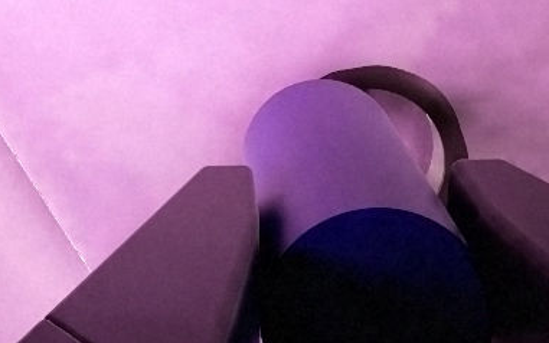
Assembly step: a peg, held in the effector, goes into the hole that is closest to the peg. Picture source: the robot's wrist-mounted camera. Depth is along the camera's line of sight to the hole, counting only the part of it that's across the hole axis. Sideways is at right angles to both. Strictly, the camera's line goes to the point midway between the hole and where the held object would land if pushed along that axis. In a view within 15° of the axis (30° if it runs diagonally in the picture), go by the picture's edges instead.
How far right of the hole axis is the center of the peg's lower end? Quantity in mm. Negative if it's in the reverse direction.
-4.2
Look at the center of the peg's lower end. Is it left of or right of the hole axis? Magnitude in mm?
left, 4.2 mm
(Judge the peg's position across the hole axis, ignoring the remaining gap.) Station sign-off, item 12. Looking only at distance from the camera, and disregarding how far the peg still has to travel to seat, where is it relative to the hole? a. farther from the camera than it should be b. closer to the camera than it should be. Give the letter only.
b
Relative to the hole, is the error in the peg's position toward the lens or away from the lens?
Toward the lens
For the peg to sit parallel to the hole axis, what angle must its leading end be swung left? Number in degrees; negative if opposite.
0
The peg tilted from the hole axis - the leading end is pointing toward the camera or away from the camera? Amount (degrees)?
0°
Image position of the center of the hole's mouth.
x=366, y=165
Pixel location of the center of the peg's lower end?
x=319, y=154
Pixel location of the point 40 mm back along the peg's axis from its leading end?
x=364, y=278
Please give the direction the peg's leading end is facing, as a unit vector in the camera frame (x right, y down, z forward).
[0.02, -0.19, 0.98]
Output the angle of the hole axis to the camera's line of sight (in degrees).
16°
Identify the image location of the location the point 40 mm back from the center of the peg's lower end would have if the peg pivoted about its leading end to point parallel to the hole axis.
x=362, y=283
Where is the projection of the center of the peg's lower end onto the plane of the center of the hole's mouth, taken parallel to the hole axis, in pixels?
x=314, y=138
